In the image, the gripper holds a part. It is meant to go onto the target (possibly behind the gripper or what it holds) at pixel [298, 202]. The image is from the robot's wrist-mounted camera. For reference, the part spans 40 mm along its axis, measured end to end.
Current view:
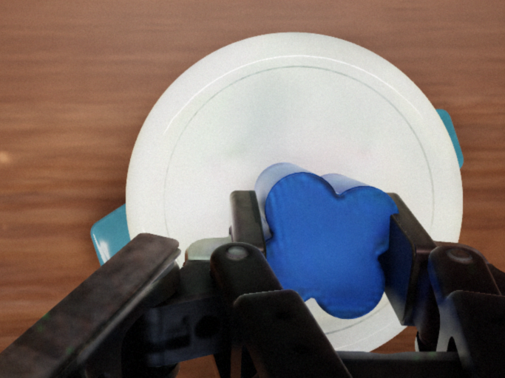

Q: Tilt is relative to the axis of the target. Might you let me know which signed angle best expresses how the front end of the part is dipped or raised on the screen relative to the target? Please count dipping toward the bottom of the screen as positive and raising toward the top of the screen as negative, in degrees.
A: -4°

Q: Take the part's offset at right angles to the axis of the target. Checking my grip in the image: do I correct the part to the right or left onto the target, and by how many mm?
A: Left, 1 mm

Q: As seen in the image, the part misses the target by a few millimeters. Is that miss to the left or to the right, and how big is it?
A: To the right, 1 mm

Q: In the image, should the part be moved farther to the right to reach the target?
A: No

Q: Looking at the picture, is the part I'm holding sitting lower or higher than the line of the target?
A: lower

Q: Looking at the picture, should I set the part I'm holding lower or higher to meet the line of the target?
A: higher

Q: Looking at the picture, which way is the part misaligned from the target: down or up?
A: Down
